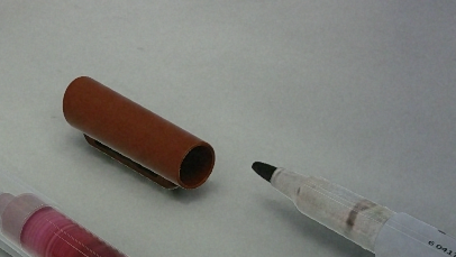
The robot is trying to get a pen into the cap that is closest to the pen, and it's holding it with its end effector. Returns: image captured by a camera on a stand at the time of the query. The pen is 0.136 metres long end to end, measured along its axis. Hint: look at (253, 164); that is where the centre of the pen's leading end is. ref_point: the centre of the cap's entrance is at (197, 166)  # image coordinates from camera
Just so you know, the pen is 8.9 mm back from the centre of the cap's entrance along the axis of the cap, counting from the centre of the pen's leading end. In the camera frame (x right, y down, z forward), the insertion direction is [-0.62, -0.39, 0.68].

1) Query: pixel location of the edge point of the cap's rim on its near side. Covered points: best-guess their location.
(184, 159)
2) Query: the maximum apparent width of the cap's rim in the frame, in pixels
44 px
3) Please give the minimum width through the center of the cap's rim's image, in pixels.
28 px
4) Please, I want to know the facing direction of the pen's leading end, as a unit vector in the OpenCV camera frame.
[-0.62, -0.39, 0.68]
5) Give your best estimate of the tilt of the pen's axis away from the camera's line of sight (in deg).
52°
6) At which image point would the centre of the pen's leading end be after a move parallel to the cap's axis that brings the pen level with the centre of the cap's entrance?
(224, 149)
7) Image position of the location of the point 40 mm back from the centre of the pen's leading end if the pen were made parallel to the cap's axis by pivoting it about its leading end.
(405, 245)
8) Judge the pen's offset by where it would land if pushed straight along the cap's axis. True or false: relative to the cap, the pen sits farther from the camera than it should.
True
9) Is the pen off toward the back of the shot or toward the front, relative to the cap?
Toward the back
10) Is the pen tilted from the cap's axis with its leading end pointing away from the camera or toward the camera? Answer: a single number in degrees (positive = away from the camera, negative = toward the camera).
0
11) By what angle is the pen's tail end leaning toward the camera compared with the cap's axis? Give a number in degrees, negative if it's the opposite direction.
0
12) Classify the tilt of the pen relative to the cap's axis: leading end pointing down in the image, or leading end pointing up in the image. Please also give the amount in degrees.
0°
